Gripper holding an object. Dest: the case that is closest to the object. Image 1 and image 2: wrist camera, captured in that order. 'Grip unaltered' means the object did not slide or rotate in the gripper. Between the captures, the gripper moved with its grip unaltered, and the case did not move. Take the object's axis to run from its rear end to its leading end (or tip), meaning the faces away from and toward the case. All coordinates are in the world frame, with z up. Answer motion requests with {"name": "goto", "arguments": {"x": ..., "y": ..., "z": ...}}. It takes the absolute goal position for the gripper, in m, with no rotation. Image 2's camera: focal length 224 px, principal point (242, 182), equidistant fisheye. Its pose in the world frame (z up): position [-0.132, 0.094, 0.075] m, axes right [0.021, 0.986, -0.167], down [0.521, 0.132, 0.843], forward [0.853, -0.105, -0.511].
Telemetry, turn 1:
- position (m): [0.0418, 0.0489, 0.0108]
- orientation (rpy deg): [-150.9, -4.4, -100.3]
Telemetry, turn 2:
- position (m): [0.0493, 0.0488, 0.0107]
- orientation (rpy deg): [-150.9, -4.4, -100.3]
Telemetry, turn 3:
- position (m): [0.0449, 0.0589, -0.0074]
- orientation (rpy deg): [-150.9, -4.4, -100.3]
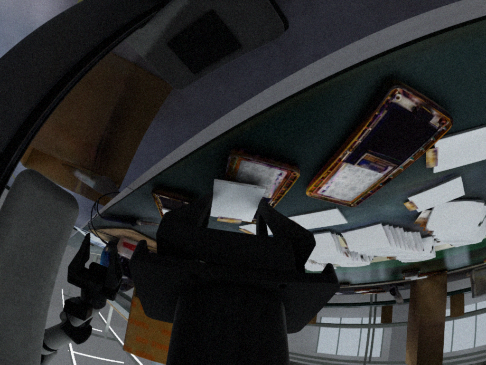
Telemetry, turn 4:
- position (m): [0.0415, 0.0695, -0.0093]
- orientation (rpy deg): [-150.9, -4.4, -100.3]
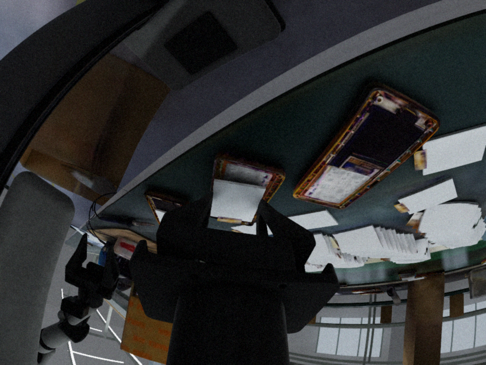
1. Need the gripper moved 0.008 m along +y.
{"name": "goto", "arguments": {"x": 0.0415, "y": 0.0775, "z": -0.0093}}

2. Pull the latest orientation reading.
[-150.9, -4.4, -100.3]
